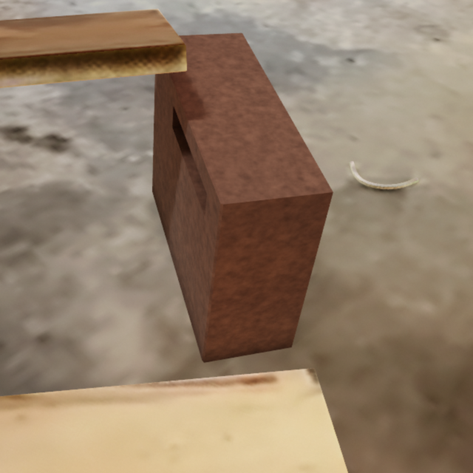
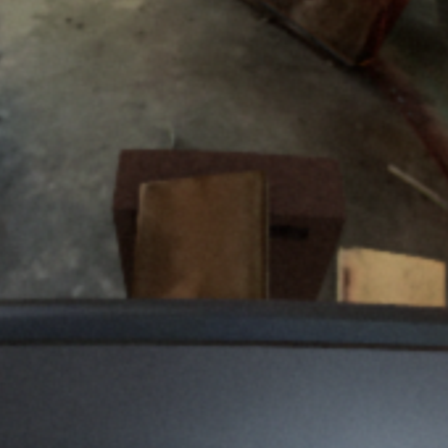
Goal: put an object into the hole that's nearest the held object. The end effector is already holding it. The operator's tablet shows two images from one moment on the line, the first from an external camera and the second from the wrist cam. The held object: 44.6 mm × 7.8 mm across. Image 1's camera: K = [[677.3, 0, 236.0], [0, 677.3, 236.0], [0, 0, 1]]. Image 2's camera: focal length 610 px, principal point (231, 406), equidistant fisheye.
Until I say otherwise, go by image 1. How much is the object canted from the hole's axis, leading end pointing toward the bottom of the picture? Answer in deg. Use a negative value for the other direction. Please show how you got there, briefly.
Leading end at (173, 37)
30 mm back along its center line: (73, 45)
If it were straight, that would be at (72, 41)
The difference has a component of 3.7 px toward the bottom of the picture
At about 3.56 px/mm, that's 3.7 / 3.56 = 1.0 mm
Its tail end leans asin(1.0 / 30) = 2° that way, so its leading end points toward the top of the picture
So: -2
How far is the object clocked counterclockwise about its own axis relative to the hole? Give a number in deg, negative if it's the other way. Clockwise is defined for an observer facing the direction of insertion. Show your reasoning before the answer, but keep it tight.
Across its leading end, its midline runs from (172, 24) to (174, 50)
Matched to the hole, that would run from (173, 25) to (173, 48)
So it's rolled about 14° counterclockwise
So: 14
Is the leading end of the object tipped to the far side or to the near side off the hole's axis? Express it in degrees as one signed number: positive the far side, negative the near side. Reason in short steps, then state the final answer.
If it were straight, the object would be seen about 78° from end-on
It's seen about 79° from end-on
Its tail end leans 79 - 78 = 1° to the far side, so its leading end points to the near side
So: -1
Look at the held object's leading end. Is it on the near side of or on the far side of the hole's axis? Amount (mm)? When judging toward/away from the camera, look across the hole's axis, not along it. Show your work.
Image 1: leading end at (173, 37), hole at (188, 157)
Image 2: leading end at (203, 181), hole at (252, 231)
Let g be the gap along the axis, d the offset away from image 1's camera, and s the offset downward in image 1
s ≈ -36.7 mm
In image 1 it looks 0.8 mm out along the axis: 0.98 g + 0.21 d + 0.02 s = 0.8
In image 2 it looks -16.8 mm across the axis (right is positive): -0.88 d + 0.47 s = -16.8
Solving: g = 1.7 mm, d = -0.5 mm
So: Near side, 0.5 mm
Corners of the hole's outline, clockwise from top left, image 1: (173, 105), (206, 194), (204, 216), (172, 127)
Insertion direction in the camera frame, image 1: [0.96, -0.12, 0.27]
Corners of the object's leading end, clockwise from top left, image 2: (140, 183), (264, 167), (267, 181), (147, 195)
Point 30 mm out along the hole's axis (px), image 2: (252, 294)
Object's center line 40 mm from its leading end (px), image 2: (200, 276)
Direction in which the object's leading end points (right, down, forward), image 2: [0.01, -0.95, 0.31]
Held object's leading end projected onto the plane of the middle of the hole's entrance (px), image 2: (203, 178)
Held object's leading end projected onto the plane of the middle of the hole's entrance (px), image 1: (178, 37)
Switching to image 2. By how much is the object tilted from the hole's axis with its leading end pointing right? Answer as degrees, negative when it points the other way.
0
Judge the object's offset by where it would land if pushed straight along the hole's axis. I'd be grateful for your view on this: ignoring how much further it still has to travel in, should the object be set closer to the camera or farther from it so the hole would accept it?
farther
